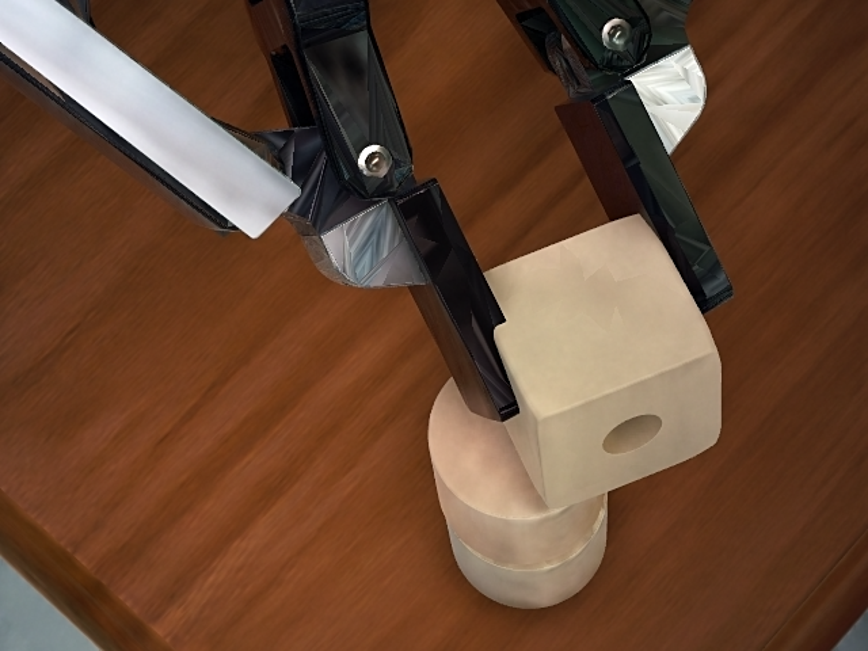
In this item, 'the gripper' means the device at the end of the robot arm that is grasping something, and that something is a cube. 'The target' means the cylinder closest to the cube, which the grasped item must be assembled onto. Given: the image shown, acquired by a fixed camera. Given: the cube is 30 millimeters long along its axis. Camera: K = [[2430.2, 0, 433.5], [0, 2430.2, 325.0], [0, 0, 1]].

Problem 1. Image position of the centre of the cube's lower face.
x=599, y=412
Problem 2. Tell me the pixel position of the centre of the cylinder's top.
x=517, y=432
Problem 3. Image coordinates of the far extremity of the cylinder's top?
x=518, y=347
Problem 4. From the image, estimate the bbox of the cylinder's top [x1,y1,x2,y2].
[427, 348, 606, 518]
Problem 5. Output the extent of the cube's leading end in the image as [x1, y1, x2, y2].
[480, 312, 722, 517]
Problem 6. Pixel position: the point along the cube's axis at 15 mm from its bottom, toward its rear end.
x=595, y=363
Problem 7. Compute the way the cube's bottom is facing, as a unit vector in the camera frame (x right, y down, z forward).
[0.10, 0.53, 0.84]
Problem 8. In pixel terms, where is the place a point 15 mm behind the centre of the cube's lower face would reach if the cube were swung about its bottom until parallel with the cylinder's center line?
x=601, y=383
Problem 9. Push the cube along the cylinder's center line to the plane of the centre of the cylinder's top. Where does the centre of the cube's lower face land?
x=599, y=424
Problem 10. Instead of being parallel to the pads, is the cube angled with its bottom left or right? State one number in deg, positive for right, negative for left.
0
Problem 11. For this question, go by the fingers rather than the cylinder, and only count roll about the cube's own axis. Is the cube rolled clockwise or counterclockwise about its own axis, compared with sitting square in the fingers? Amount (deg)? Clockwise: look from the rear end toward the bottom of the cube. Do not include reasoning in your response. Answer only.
Clockwise, 8°
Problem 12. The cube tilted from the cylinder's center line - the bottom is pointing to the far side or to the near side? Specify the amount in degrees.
Near side, 13°
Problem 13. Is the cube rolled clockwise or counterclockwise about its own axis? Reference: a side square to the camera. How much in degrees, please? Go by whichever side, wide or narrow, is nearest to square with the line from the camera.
Counterclockwise, 19°
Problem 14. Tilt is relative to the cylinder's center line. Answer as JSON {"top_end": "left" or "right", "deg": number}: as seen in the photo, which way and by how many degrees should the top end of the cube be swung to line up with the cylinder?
{"top_end": "right", "deg": 4}
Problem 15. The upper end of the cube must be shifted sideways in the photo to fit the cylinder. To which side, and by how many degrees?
Right, 4°
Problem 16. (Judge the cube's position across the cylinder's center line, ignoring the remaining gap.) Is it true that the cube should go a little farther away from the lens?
No
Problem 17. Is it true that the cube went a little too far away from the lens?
Yes
